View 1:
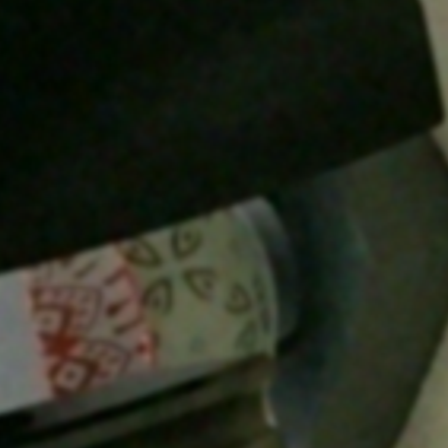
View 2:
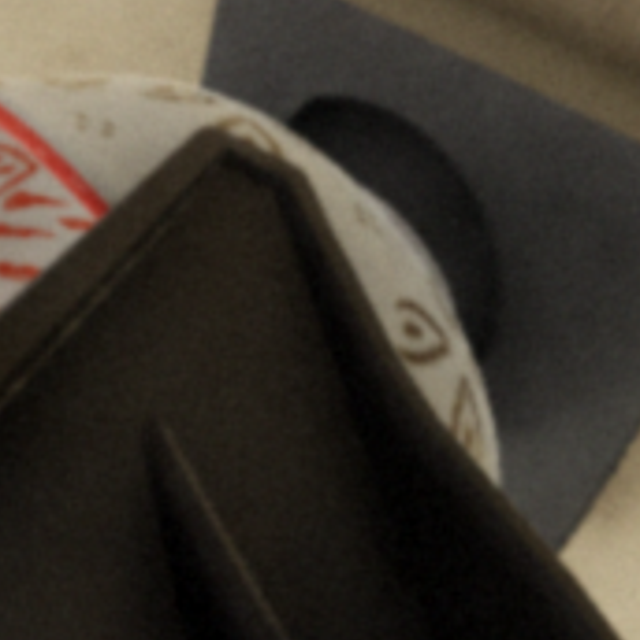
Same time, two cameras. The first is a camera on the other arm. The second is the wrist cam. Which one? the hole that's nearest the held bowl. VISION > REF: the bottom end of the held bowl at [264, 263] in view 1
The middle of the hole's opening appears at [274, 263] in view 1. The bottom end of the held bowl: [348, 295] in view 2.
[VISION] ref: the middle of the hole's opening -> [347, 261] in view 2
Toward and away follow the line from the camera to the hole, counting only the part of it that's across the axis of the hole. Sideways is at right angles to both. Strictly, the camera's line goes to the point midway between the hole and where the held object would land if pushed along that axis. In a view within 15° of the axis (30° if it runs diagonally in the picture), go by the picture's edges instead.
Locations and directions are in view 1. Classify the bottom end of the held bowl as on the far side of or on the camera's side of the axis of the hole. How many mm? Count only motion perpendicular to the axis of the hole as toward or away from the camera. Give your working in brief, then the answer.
View 1: leading end at [264, 263], hole at [274, 263]
View 2: leading end at [348, 295], hole at [347, 261]
Let g be the gap along the axis, d the offset away from view 1's camera, and s the offset downward in view 1
s ≈ -0.9 mm
In view 1 it looks 2.9 mm out along the axis: 0.95 g + 0.3 d = 2.9
In view 2 it looks 5.3 mm across the axis (down is positive): -1.0 d - 0.05 s = 5.3
Solving: g = 4.7 mm, d = -5.3 mm
=> Camera's side, 5.3 mm
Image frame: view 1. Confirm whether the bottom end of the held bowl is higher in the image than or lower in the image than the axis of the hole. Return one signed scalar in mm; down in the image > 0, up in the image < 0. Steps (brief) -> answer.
Leading end at [264, 263], hole at [274, 263]
Gap along the axis ≈ 4.7 mm
Pushed straight in, it lands at [279, 259]
Its miss has a component of 2.8 px up in the image
Scale that way ≈ 3.17 px/mm
Offset = 2.8 / 3.17 = 0.9 mm
=> -0.9
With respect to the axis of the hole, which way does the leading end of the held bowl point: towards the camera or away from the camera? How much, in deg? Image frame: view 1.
Away, 5°
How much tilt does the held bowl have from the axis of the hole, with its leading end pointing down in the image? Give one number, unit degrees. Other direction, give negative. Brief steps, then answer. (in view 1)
Leading end at [264, 263]
50 mm back along its center line: [111, 328]
If it were straight, that would be at [103, 301]
The difference has a component of 27.9 px down in the image
At about 3.25 px/mm, that's 27.9 / 3.25 = 8.6 mm
Its tail end leans asin(8.6 / 50) = 10° that way, so its leading end points up in the image
=> -10
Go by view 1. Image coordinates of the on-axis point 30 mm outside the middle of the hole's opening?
[180, 287]
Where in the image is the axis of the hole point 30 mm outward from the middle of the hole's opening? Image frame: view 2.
[232, 323]
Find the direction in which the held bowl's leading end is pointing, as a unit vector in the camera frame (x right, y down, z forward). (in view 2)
[0.69, -0.33, 0.64]
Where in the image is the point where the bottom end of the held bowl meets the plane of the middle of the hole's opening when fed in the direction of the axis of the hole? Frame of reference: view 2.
[364, 285]
